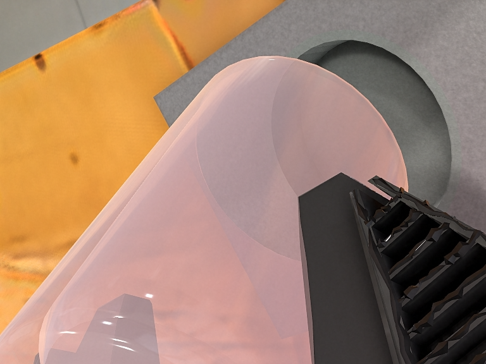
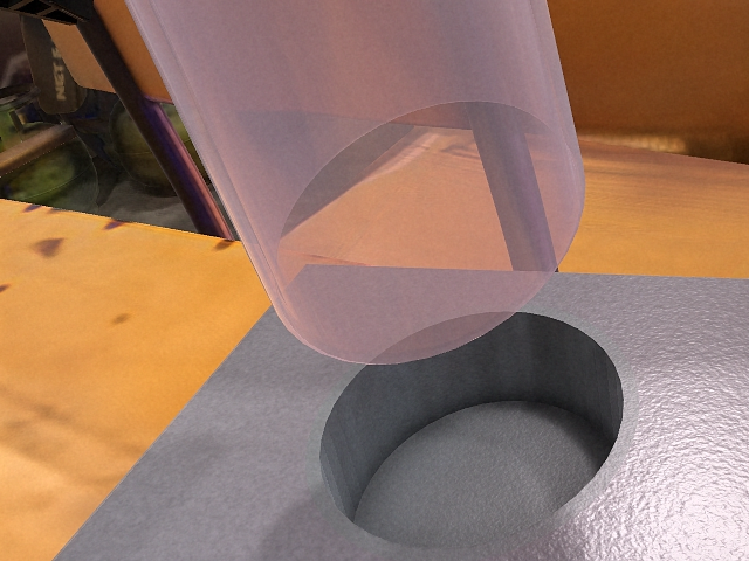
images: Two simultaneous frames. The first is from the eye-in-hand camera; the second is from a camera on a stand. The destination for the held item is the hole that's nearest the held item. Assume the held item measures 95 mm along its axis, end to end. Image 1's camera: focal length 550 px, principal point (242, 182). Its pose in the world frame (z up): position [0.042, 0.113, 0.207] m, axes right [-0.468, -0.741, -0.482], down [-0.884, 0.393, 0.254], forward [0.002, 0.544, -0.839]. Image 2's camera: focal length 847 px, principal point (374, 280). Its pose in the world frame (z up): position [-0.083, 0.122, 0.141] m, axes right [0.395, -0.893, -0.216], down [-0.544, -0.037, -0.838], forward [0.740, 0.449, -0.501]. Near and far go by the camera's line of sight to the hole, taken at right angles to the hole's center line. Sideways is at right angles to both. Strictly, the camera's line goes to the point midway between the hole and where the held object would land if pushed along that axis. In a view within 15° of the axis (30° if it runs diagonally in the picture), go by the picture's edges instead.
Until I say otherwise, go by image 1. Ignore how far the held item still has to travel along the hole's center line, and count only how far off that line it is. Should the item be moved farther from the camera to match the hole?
No
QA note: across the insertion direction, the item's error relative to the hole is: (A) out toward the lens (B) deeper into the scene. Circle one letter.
B
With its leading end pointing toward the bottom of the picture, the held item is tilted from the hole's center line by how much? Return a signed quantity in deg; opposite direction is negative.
-17
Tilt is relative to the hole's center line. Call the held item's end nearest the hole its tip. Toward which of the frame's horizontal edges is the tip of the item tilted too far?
Toward the top edge
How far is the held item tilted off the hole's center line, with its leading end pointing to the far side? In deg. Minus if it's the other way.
2
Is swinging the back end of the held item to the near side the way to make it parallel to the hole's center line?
no
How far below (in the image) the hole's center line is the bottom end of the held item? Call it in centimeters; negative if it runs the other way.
-0.23
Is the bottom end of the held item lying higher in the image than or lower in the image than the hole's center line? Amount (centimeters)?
higher, 0.23 cm
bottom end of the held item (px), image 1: (294, 169)
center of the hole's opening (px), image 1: (354, 142)
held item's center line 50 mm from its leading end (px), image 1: (240, 284)
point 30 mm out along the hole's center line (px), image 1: (322, 162)
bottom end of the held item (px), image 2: (422, 217)
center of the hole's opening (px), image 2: (468, 410)
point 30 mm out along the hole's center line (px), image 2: (442, 286)
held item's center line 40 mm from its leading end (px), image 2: (358, 23)
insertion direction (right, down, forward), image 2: [0.22, 0.84, 0.50]
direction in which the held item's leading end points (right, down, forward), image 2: [0.27, 0.65, 0.71]
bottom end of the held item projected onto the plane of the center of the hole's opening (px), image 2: (462, 402)
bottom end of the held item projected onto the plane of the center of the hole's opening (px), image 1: (346, 139)
